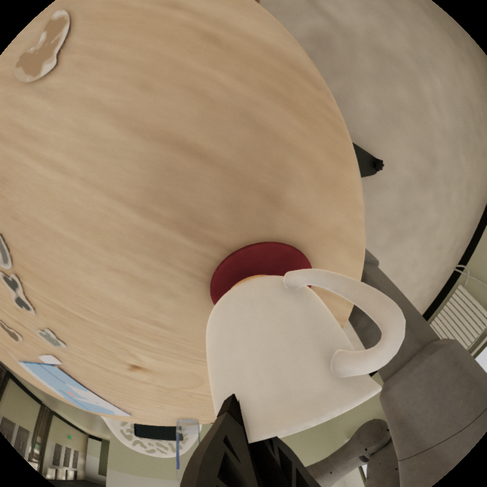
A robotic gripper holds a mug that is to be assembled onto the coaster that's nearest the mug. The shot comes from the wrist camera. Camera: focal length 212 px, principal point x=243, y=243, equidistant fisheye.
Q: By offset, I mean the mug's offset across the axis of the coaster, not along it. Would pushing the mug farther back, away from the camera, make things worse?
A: No
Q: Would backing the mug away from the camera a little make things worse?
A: No
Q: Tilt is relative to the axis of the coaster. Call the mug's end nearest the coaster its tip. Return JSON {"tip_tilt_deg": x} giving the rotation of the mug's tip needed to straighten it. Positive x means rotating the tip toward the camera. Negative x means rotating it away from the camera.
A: {"tip_tilt_deg": -6}
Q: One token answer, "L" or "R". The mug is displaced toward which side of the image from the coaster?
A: L
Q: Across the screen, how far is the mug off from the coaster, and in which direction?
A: 8.6 mm to the left
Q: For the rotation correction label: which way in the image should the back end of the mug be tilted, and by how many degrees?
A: Left, 4°
